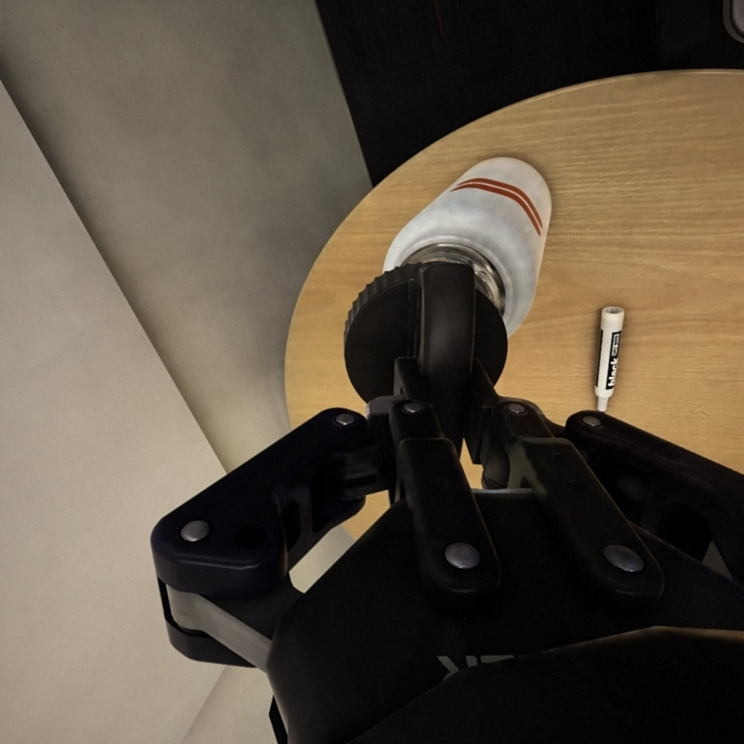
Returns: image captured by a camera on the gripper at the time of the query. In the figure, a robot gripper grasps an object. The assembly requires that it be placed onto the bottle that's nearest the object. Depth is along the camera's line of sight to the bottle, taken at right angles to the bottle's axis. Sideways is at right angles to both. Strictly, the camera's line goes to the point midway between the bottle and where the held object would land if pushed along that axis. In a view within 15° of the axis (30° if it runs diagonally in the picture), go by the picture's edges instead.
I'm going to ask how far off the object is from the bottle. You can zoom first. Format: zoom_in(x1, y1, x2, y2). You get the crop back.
zoom_in(280, 180, 560, 460)
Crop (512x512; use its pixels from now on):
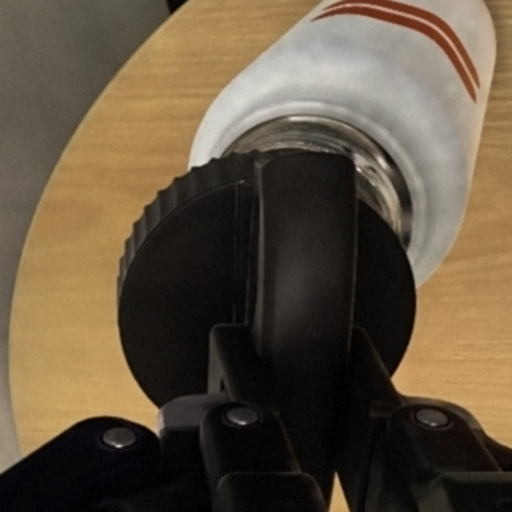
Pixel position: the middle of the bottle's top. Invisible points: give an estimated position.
x=293, y=238
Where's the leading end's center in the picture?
x=256, y=286
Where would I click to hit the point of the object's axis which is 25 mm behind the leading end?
x=270, y=330
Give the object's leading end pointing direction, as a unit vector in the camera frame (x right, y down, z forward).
[-0.03, -0.45, 0.89]
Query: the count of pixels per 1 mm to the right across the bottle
3.5
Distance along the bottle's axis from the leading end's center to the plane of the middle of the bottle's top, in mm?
43 mm
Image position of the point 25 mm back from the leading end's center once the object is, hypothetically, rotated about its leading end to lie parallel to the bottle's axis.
x=227, y=335
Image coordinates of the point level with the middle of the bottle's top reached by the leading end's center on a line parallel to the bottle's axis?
x=295, y=221
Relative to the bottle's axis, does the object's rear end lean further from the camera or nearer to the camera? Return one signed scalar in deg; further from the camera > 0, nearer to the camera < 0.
-14.2
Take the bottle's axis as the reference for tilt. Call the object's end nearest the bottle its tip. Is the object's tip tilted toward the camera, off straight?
No.
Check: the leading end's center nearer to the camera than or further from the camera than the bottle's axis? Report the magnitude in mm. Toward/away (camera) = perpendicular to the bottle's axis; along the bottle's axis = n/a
5 mm nearer
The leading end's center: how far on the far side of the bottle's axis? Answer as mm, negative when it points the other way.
-5
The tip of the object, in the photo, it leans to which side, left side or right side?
left
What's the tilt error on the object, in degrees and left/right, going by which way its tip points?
17.6° left
